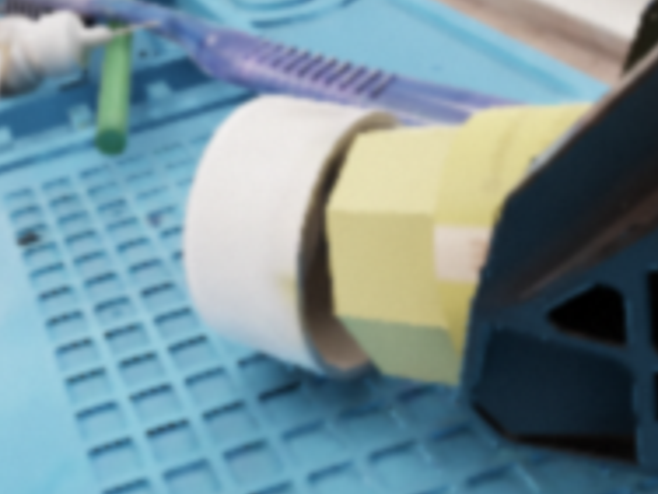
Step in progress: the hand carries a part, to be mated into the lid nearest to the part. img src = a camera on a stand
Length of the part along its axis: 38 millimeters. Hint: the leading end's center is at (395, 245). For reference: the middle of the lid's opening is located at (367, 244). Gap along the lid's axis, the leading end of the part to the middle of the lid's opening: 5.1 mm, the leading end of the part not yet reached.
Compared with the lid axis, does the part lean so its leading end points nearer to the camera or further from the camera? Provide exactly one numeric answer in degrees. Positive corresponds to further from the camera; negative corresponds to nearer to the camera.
7
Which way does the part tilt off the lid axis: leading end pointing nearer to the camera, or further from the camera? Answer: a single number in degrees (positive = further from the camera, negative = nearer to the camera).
7
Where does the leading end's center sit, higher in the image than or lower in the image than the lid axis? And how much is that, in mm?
0.7 mm higher
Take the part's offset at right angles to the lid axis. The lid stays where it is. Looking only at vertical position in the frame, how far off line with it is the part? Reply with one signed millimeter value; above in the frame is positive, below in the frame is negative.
+0.7 mm
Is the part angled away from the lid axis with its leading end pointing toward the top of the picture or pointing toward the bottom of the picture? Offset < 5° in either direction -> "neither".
down
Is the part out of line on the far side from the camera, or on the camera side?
On the camera side, 3.0 mm.
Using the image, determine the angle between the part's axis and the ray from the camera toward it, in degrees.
59
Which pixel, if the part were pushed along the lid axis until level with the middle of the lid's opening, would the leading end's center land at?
(357, 235)
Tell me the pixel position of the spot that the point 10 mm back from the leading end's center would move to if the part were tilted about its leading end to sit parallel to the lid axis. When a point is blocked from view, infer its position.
(475, 265)
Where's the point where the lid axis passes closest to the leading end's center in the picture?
(404, 253)
